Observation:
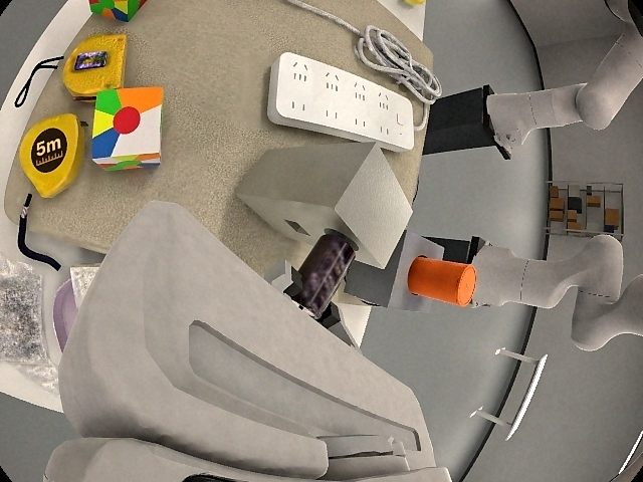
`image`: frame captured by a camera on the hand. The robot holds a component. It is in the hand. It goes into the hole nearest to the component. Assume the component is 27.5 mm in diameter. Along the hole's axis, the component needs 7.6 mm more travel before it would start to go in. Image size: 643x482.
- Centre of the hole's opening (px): (341, 239)
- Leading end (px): (338, 246)
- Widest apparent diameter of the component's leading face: 40 px
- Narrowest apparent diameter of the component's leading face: 17 px
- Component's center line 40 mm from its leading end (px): (307, 295)
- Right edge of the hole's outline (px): (358, 250)
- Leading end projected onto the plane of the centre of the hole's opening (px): (343, 237)
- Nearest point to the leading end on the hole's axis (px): (335, 248)

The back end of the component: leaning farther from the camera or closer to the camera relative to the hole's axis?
Closer

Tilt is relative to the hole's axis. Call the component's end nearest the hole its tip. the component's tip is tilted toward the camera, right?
no

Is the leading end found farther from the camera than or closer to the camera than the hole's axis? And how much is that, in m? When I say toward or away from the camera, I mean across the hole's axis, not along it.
Hard to tell from this view: somewhere between 0.012 m closer and 0.001 m closer. I'd look again from closer, or from another side.
